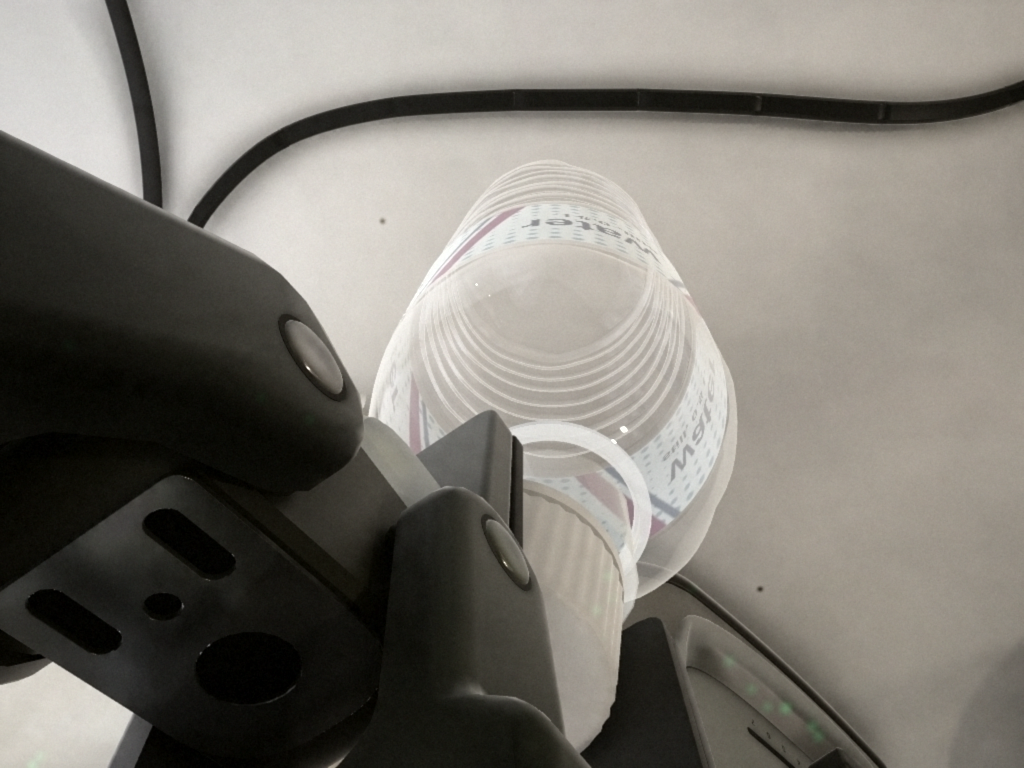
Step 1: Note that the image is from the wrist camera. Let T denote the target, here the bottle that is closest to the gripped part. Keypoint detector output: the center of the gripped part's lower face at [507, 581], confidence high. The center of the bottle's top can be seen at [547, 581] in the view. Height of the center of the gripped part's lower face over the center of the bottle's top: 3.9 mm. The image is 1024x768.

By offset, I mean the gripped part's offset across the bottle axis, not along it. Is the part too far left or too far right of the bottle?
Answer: left

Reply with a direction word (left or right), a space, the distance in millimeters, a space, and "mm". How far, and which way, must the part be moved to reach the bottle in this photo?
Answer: right 5 mm

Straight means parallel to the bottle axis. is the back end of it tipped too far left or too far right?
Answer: left

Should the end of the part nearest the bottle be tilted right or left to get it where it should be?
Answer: left

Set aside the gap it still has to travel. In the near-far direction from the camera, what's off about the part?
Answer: It's too near the camera.

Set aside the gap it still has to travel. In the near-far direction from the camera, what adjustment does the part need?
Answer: Move it farther from the camera.

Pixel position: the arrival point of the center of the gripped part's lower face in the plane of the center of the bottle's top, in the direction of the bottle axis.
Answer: [509, 563]

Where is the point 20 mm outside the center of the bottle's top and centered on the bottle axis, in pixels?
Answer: [545, 687]

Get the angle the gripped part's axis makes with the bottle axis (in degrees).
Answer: 6°
